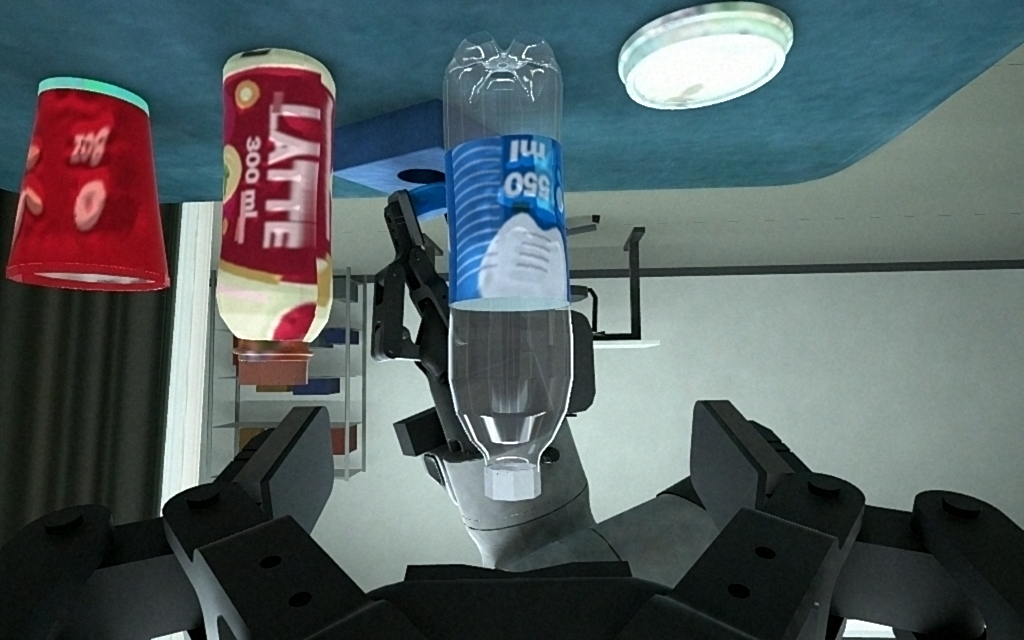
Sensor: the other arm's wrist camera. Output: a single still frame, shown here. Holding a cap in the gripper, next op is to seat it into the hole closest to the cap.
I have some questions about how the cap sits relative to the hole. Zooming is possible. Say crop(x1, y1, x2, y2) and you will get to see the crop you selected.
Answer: crop(380, 140, 480, 240)
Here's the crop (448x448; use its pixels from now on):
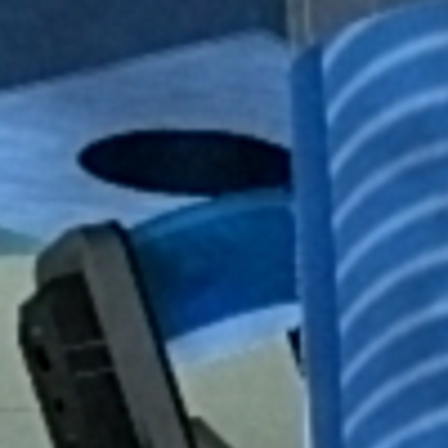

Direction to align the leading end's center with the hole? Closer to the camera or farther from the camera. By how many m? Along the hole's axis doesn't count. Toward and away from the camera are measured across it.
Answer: Can't tell exactly from this view: probably between 0.0000 m and 0.0100 m farther. A closer look or another angle would help.

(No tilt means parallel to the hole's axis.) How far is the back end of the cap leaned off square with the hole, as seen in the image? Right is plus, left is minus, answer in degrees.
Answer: 19°

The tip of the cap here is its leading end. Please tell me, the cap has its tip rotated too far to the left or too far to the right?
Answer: Too far to the left.

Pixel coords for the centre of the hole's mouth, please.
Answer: [191, 163]

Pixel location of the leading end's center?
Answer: [190, 226]

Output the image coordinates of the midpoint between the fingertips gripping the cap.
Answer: [202, 260]

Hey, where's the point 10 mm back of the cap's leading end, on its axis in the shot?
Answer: [212, 289]

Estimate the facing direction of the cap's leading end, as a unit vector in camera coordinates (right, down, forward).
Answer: [-0.33, -0.95, 0.00]

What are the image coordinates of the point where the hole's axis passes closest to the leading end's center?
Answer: [191, 231]

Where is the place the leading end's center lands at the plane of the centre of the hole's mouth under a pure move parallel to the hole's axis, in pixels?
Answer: [190, 157]
